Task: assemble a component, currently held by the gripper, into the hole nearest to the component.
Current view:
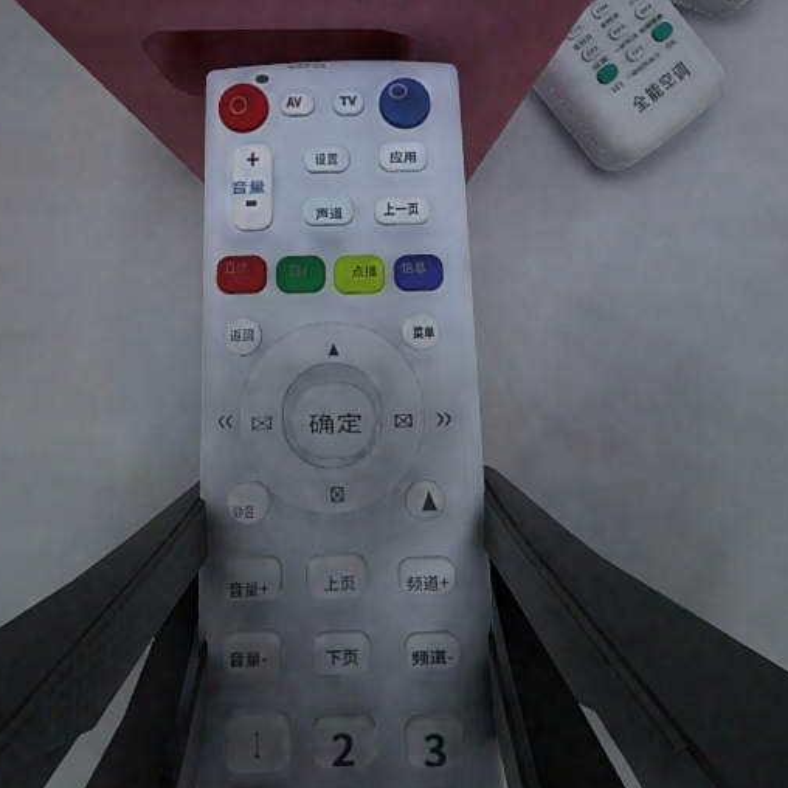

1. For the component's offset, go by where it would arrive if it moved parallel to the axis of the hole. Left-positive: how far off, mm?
-9.6 mm
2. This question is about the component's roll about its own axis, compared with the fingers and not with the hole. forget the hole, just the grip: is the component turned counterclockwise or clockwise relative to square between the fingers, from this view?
counterclockwise
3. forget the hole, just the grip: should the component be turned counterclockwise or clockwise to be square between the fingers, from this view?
clockwise
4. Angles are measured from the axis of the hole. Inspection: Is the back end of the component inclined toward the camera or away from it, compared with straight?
The back end is inclined 6.2° toward the camera.
